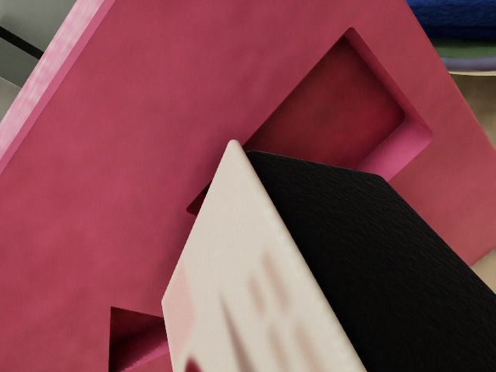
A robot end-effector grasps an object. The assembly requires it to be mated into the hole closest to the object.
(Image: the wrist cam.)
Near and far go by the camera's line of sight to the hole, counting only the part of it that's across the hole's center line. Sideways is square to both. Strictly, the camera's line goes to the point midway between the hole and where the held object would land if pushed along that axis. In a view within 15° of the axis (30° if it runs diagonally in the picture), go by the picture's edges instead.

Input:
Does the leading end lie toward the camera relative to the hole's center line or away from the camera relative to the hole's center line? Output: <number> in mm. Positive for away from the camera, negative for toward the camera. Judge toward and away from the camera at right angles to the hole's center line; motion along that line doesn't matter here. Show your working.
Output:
Leading end at (266, 236), hole at (319, 171)
Gap along the axis ≈ 7.4 mm
Pushed straight in, it lands at (256, 216)
Its miss has a component of 4.7 px away from the camera
Scale that way ≈ 2.76 px/mm
Offset = 4.7 / 2.76 = 1.7 mm
So: +1.7
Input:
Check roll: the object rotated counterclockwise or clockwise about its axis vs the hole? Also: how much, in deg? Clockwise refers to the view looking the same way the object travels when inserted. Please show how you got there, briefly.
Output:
Across its leading end, its midline runs from (189, 231) to (329, 241)
Matched to the hole, that would run from (205, 207) to (313, 258)
So it's rolled about 21° counterclockwise
So: 21° counterclockwise
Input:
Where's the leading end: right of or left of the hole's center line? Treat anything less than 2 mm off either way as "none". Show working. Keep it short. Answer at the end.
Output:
Leading end at (266, 236), hole at (319, 171)
Gap along the axis ≈ 7.4 mm
Pushed straight in, it lands at (256, 216)
Its miss has a component of 77.2 px left
Scale that way ≈ 4.03 px/mm
Offset = 77.2 / 4.03 = 19.2 mm
So: Left
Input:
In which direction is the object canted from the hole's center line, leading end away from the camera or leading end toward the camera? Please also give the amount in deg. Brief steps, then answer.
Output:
If it were straight, the object would be seen about 51° from end-on
It's seen about 51° from end-on
Its tail end leans 51 - 51 = 0°
So: 0°
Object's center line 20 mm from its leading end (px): (301, 308)
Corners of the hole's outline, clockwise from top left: (351, 24), (437, 136), (299, 262), (184, 210)
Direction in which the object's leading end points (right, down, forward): [-0.31, -0.61, 0.73]
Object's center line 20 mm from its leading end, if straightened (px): (302, 307)
